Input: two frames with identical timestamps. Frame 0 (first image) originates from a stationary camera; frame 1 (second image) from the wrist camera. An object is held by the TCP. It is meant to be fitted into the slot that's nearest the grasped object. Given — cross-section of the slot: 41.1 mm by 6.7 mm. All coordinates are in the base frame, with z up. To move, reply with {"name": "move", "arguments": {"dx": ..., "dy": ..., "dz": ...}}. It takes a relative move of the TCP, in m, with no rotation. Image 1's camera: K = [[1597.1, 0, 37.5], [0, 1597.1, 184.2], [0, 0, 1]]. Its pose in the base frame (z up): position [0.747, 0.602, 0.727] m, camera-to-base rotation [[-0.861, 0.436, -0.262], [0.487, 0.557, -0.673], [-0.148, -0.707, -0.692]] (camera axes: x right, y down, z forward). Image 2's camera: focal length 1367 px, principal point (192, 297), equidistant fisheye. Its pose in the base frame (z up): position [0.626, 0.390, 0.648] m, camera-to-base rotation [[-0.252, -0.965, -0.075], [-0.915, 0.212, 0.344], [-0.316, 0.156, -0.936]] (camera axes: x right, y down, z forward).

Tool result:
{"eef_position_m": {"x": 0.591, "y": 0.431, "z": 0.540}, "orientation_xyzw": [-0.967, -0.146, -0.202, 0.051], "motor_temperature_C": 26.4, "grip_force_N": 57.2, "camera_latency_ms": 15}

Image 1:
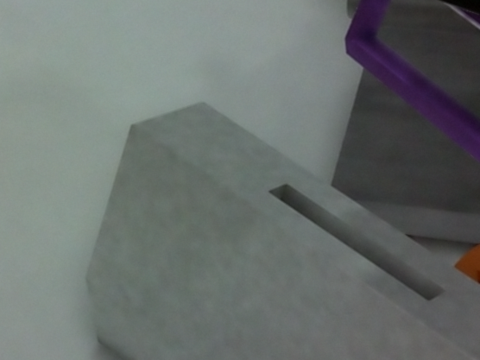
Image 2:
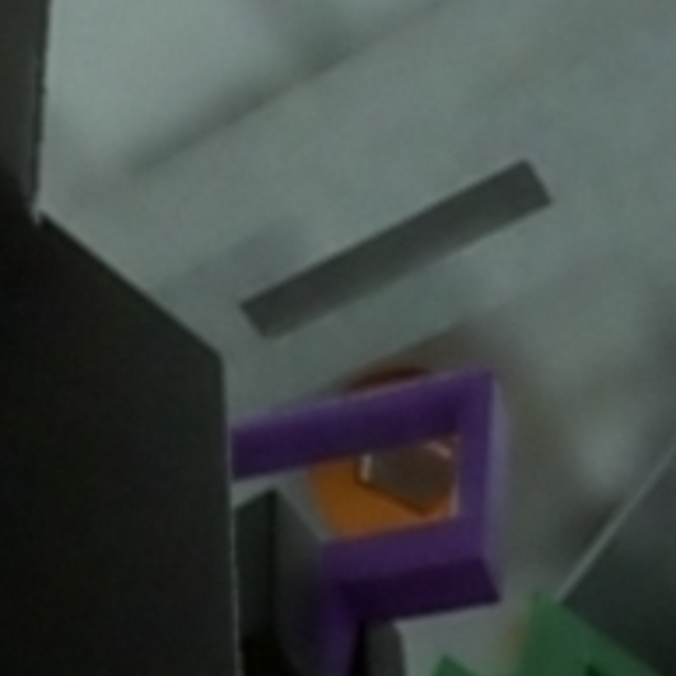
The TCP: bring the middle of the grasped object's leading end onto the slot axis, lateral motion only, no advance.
{"name": "move", "arguments": {"dx": -0.003, "dy": -0.005, "dz": -0.002}}
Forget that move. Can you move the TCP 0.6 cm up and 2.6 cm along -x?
{"name": "move", "arguments": {"dx": -0.026, "dy": 0.000, "dz": 0.006}}
